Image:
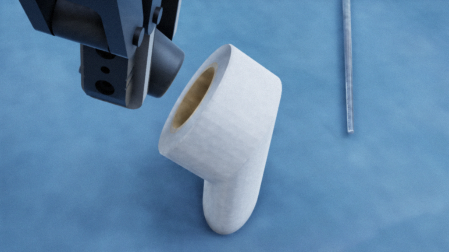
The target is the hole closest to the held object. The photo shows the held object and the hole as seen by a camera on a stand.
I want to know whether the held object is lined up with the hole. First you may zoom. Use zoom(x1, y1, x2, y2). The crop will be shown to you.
zoom(120, 30, 250, 160)
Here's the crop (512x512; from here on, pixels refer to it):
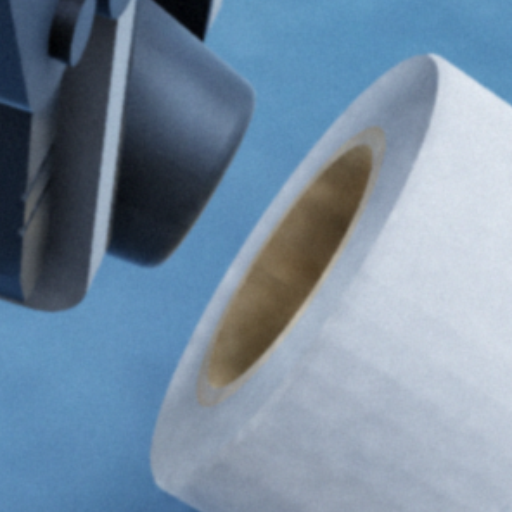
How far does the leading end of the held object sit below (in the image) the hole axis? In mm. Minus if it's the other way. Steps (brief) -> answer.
Leading end at (207, 182), hole at (288, 265)
Gap along the axis ≈ 10.6 mm
Pushed straight in, it lands at (297, 240)
Its miss has a component of 25.9 px up in the image
Scale that way ≈ 10.19 px/mm
Offset = 25.9 / 10.19 = 2.5 mm
So: -2.5
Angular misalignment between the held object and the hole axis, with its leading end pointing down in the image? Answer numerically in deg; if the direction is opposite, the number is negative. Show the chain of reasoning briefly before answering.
Leading end at (207, 182)
10 mm back along its center line: (117, 129)
If it were straight, that would be at (120, 125)
The difference has a component of 5.1 px down in the image
At about 10.45 px/mm, that's 5.1 / 10.45 = 0.5 mm
Its tail end leans asin(0.5 / 10) = 3° that way, so its leading end points up in the image
So: -3
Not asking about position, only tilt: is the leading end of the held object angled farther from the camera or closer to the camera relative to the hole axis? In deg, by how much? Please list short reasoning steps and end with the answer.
Leading end at (207, 182)
10 mm back along its center line: (117, 129)
If it were straight, that would be at (120, 125)
The difference has a component of 0.5 px farther from the camera
At about 1.18 px/mm, that's 0.5 / 1.18 = 0.4 mm
Its tail end leans asin(0.4 / 10) = 2° that way, so its leading end points closer to the camera
So: 2° closer
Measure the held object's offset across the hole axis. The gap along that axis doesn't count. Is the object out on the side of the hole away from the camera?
Yes
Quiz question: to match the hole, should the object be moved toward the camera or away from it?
Toward it
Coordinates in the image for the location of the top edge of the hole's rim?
(366, 144)
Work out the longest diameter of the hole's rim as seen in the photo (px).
287
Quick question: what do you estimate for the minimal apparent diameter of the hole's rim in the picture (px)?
63
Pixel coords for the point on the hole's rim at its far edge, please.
(264, 248)
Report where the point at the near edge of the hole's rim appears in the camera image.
(316, 284)
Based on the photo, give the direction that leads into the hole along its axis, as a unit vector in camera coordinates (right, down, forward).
[0.80, 0.51, 0.30]
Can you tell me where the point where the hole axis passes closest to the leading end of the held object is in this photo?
(197, 206)
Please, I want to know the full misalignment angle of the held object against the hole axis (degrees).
4
